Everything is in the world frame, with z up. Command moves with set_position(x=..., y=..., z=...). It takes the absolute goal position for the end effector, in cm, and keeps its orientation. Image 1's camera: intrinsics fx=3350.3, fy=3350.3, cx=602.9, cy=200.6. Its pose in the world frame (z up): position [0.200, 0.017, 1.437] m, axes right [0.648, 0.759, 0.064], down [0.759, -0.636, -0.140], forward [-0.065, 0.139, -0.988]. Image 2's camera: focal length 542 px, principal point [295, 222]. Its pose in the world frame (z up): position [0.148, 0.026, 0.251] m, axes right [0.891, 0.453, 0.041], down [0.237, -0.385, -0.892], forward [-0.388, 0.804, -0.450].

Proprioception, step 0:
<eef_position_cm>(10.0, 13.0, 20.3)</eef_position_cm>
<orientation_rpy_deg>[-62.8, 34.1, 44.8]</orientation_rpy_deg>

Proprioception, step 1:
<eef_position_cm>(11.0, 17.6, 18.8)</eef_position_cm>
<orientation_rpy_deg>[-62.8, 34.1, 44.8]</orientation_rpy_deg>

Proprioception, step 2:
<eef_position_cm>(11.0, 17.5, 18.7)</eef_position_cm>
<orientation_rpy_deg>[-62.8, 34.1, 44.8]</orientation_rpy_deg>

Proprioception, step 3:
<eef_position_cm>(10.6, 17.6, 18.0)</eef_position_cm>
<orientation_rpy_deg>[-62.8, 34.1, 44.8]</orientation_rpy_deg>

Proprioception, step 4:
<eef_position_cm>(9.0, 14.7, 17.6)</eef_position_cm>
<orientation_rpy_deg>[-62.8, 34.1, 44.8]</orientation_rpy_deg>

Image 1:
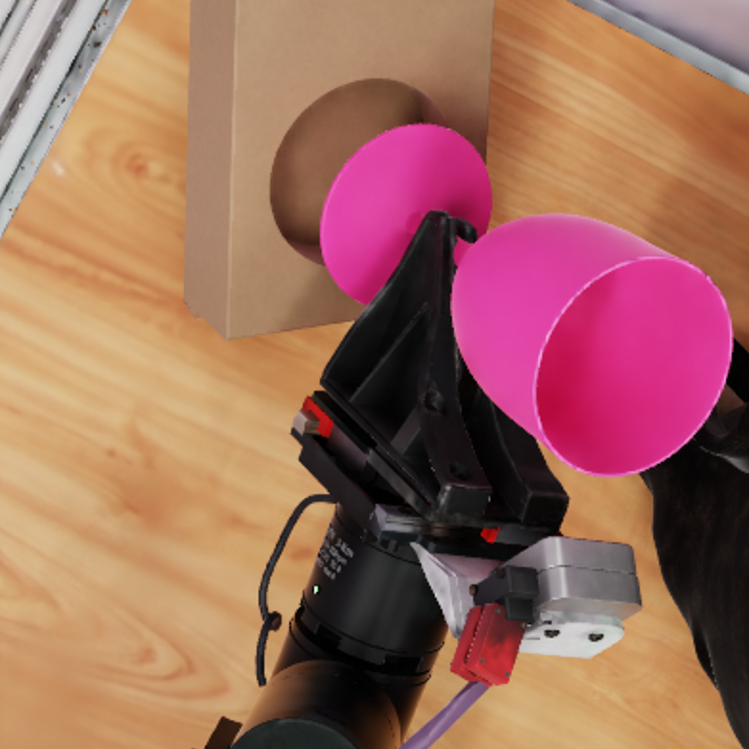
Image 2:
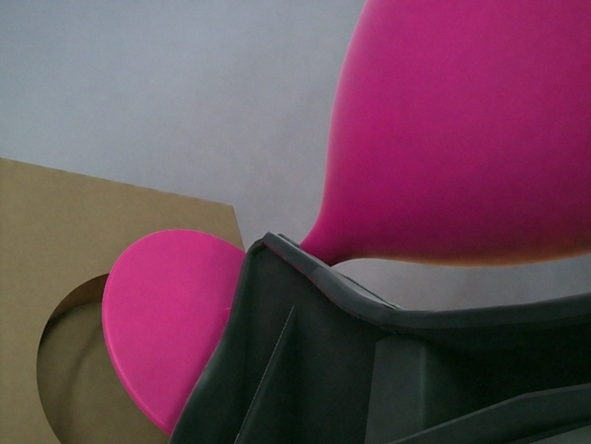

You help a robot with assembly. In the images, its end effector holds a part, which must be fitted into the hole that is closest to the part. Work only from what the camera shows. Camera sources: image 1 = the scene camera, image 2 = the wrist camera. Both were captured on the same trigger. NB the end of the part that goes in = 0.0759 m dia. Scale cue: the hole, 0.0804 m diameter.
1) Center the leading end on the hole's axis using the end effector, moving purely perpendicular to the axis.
set_position(x=8.7, y=14.8, z=17.8)
